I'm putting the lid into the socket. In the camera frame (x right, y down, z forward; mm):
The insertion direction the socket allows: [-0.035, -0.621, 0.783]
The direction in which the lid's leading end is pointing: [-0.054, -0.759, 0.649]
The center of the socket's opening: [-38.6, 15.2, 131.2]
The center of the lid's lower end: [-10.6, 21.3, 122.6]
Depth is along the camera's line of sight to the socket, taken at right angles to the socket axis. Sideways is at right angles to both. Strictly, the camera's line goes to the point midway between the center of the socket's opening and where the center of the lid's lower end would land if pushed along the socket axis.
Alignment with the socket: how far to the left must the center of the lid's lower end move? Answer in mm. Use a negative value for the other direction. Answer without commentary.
26.8

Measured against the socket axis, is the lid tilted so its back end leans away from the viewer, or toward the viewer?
away

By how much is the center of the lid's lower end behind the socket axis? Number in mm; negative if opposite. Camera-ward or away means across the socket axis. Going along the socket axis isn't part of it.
-6.8

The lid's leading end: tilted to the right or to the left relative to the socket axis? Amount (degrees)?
4° left
